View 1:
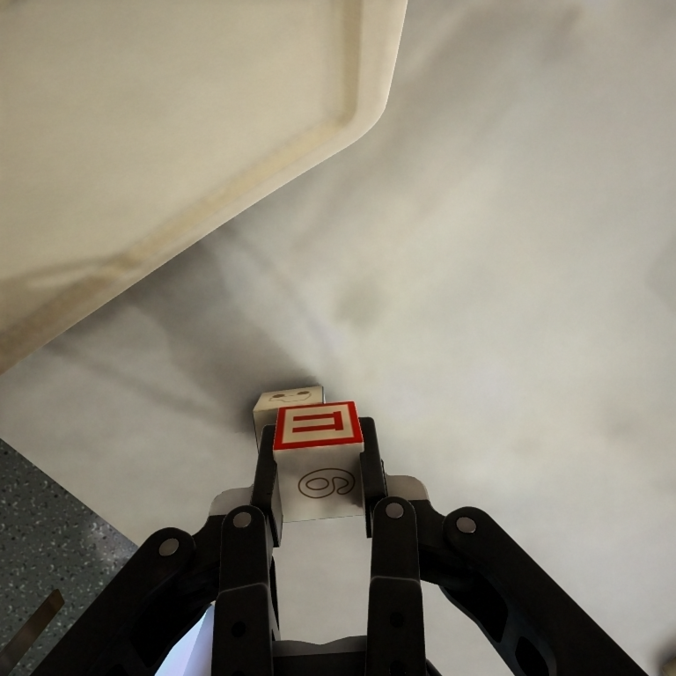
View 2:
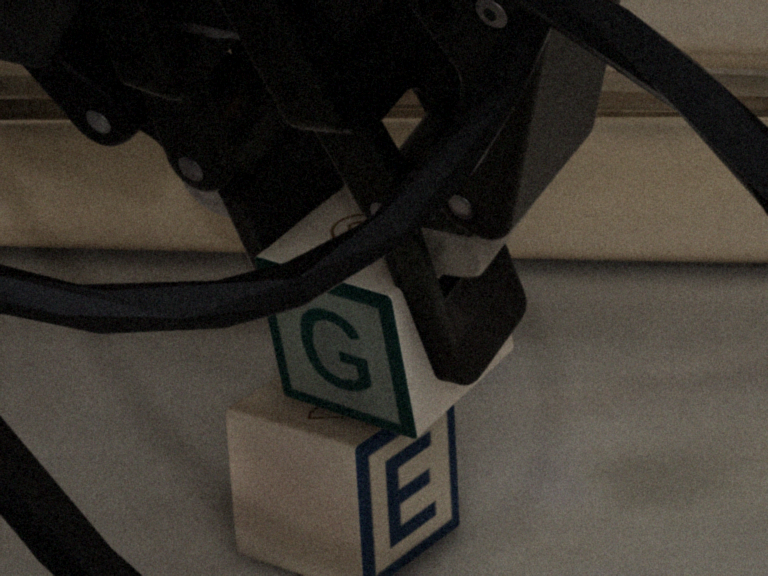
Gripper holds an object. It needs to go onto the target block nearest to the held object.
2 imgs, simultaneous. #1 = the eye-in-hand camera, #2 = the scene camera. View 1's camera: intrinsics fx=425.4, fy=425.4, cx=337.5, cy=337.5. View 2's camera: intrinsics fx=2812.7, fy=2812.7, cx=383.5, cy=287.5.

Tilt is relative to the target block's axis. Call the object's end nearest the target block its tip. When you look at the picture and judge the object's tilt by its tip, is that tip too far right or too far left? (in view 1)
The tip is too far left.
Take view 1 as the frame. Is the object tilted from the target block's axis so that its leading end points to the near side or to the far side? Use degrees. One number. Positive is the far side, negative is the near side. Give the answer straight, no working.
-11
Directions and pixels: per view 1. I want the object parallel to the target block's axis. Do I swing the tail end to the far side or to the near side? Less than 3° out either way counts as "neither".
Near side
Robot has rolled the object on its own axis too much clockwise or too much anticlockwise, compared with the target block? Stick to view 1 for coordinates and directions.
clockwise
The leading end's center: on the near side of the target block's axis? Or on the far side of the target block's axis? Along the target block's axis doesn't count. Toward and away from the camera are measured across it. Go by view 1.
Near side
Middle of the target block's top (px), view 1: (292, 441)
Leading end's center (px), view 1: (319, 436)
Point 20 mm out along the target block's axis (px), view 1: (288, 461)
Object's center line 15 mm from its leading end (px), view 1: (320, 458)
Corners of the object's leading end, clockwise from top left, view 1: (278, 406), (354, 400), (357, 465), (285, 471)
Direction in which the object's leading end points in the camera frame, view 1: [-0.07, -0.31, 0.95]
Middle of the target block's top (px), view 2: (339, 394)
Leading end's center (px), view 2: (399, 373)
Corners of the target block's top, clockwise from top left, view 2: (220, 408), (322, 344), (456, 380), (357, 448)
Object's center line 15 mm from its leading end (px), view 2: (386, 303)
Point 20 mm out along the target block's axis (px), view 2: (332, 293)
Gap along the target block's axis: 6 mm
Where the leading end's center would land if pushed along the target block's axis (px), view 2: (401, 403)
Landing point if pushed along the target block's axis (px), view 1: (319, 431)
